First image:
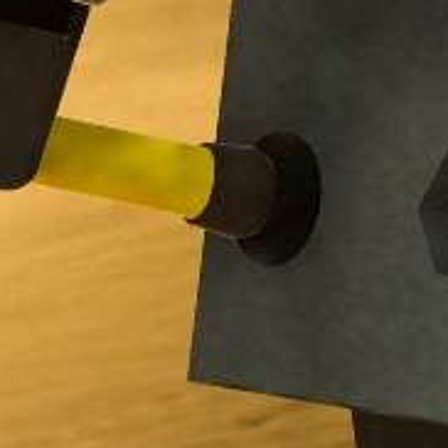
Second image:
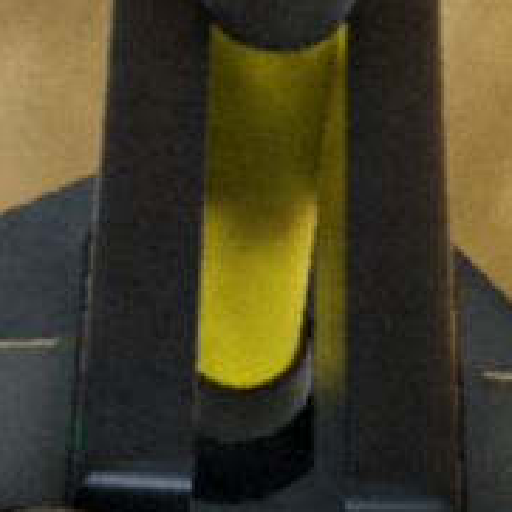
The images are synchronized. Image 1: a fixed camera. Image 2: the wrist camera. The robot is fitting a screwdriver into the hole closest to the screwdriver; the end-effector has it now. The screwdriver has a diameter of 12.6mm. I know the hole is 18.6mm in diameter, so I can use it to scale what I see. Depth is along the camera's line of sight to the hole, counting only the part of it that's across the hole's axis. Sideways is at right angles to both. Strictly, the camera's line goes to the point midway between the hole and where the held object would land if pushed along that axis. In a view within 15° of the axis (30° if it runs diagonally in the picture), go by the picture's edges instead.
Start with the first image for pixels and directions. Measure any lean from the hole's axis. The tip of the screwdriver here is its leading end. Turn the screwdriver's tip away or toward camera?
away
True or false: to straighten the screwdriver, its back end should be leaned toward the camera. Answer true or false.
true
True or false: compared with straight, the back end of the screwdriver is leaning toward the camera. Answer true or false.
false
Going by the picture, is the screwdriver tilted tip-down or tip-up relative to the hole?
tip-down
